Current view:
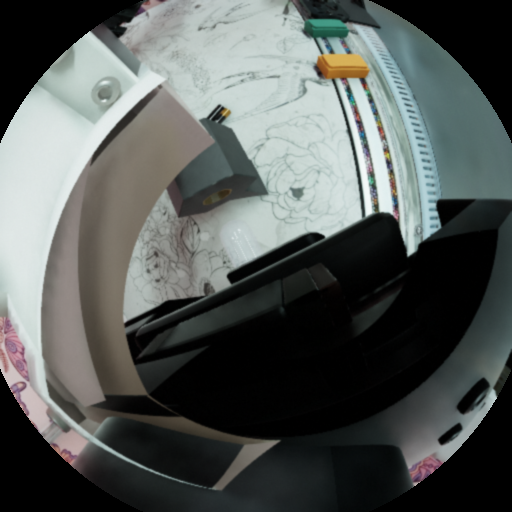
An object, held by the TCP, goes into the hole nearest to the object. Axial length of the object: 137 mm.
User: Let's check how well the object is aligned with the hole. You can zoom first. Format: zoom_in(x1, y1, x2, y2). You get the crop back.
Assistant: zoom_in(150, 130, 310, 290)
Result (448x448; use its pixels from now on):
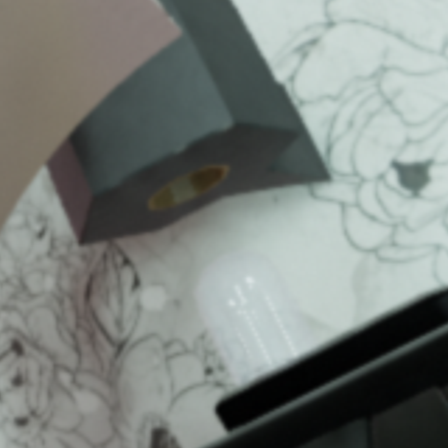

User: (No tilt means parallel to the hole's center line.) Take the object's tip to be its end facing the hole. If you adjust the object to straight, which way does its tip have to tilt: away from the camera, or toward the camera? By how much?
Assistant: Toward the camera, 5 degrees

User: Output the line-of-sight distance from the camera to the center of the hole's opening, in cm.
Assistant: 13.2 cm

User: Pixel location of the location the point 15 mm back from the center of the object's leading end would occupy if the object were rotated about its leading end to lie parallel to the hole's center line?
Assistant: (254, 324)

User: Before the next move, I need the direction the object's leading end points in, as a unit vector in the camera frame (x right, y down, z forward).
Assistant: [-0.45, -0.89, -0.01]

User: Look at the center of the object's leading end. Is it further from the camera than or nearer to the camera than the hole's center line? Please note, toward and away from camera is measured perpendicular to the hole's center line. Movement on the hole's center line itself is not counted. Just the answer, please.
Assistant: Nearer

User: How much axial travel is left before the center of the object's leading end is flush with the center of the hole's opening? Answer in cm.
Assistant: 2.15 cm

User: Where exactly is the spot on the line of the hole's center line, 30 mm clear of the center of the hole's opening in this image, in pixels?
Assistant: (242, 299)

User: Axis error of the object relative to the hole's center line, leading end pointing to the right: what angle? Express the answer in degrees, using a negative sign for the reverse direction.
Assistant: -1

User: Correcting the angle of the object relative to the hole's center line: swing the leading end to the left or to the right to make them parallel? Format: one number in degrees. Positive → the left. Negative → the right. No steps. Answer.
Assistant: -1

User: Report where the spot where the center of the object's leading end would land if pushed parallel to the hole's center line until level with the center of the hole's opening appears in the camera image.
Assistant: (178, 167)

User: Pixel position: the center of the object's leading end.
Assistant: (222, 258)
